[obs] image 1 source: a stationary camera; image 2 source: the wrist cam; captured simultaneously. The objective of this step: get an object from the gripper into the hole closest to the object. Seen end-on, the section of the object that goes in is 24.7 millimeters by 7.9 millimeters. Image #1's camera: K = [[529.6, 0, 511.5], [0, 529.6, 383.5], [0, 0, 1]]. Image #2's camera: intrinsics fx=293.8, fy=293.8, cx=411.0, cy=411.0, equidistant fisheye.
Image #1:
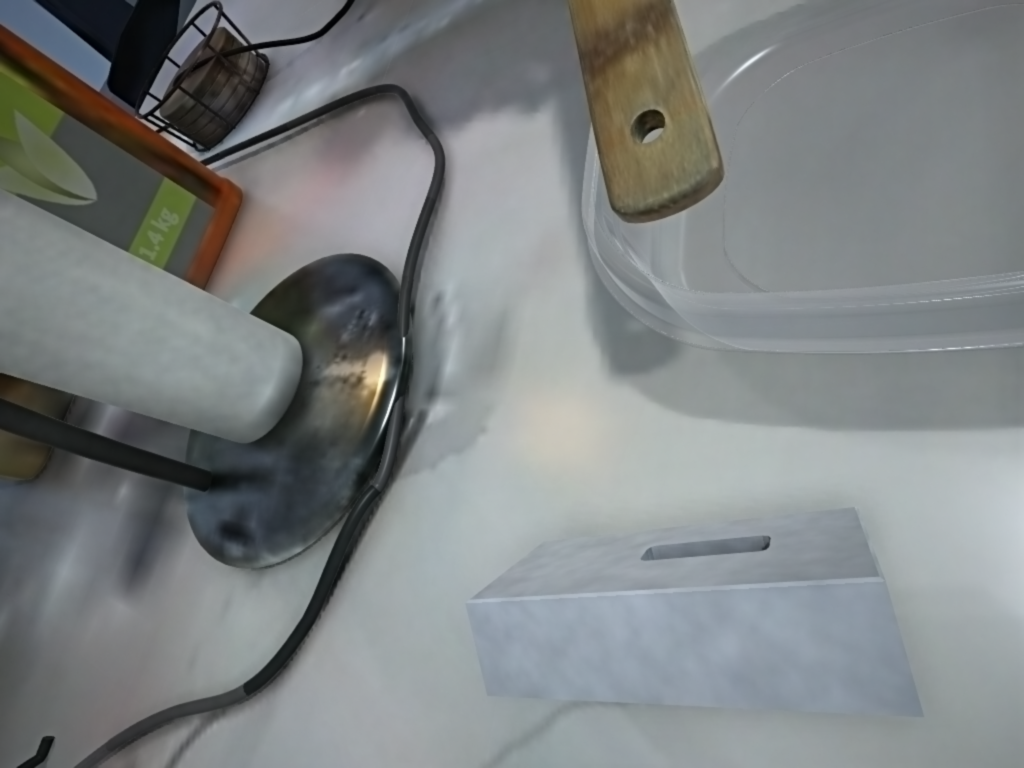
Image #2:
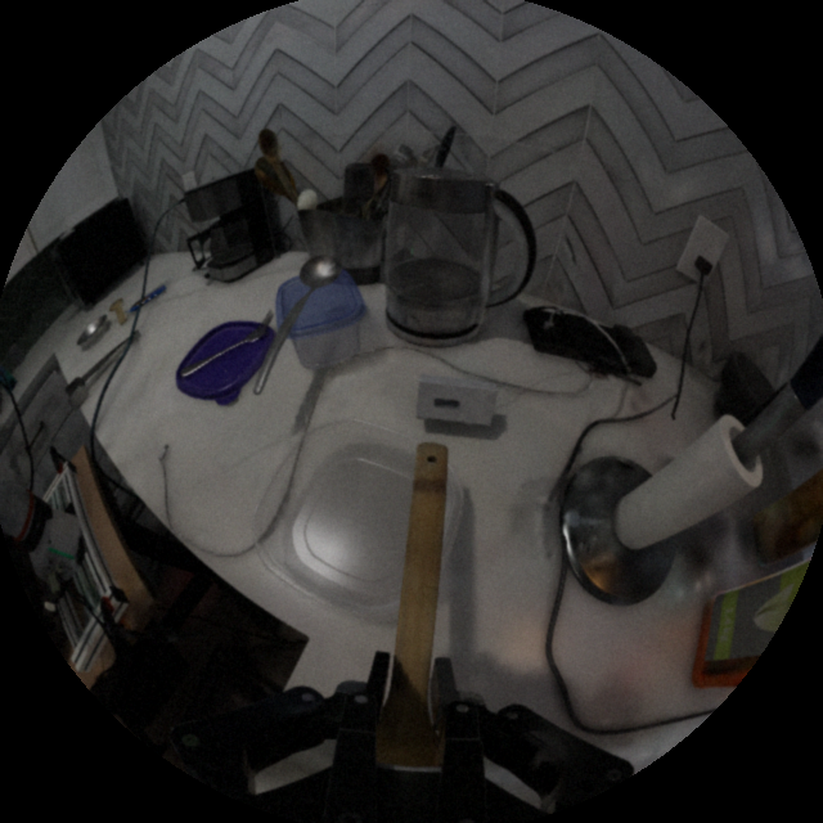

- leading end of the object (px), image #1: (671, 210)
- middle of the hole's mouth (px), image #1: (703, 548)
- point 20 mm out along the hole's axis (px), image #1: (679, 458)
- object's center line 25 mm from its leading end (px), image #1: (647, 114)
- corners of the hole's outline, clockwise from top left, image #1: (649, 546), (771, 534), (768, 550), (638, 561)
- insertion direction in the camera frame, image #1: [0.24, 0.97, -0.06]
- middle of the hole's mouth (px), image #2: (447, 404)
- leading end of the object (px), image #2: (432, 444)
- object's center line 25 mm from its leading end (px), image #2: (430, 468)
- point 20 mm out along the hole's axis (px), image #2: (447, 413)
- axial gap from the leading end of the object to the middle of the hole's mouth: 73 mm
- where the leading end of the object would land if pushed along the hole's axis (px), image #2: (435, 405)
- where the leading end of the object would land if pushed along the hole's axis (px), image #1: (760, 538)
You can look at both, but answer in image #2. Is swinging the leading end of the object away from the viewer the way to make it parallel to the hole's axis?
yes
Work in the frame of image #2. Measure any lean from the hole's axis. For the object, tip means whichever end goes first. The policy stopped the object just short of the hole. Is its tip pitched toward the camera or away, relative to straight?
Its tip is pitched toward the camera.
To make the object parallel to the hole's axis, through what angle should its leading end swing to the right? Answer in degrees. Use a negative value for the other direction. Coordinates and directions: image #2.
-0.5
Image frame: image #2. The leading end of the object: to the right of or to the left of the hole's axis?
left
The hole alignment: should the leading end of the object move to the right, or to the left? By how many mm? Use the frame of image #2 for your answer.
12 mm right
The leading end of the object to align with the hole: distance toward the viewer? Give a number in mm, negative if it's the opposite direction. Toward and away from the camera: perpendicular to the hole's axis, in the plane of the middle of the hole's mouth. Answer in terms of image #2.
2
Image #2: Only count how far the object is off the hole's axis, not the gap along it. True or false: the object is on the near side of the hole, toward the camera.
False
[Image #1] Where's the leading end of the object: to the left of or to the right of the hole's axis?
right
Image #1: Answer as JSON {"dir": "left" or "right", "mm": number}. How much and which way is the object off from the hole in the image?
{"dir": "right", "mm": 12}
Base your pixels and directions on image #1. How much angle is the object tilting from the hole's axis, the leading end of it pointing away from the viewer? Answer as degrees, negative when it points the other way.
-12.1
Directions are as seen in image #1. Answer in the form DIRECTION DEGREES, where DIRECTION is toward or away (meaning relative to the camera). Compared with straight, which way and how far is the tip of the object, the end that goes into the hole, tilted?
toward 12.1
